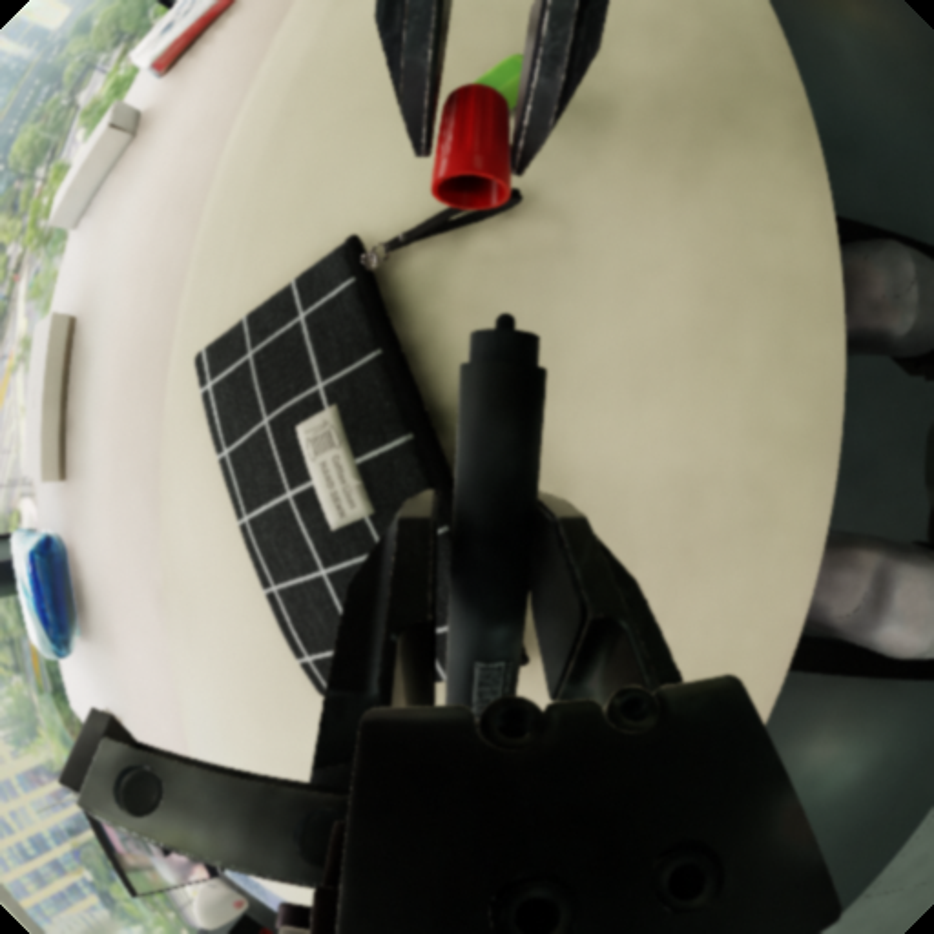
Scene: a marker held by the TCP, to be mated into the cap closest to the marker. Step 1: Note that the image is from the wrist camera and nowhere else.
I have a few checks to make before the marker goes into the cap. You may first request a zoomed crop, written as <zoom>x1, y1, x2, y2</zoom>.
<zoom>290, 0, 770, 480</zoom>
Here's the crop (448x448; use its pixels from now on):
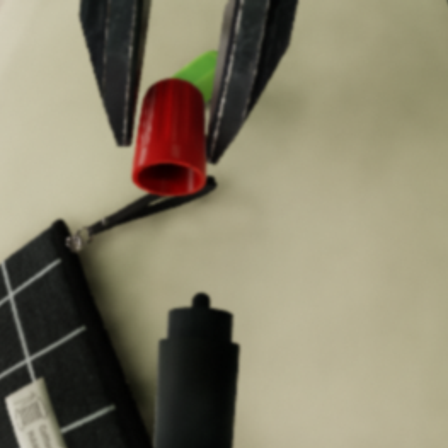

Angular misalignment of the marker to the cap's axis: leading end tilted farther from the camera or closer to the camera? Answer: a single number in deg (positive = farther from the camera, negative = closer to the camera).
-2

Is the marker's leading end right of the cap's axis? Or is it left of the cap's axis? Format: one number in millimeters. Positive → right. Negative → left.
9.4

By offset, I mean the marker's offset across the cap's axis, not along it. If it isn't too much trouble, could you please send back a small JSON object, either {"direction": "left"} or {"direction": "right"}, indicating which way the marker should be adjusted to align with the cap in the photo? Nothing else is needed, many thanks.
{"direction": "left"}

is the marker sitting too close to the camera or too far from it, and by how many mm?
too close to the camera, 2.8 mm

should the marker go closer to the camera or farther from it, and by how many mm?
farther from the camera, 2.8 mm

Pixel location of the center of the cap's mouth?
[168, 179]

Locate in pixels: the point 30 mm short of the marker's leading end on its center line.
[194, 419]

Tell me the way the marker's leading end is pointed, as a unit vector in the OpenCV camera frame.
[0.05, -0.99, -0.11]

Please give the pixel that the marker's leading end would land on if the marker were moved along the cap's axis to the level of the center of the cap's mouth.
[205, 176]

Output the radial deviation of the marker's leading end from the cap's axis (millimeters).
9.8 mm
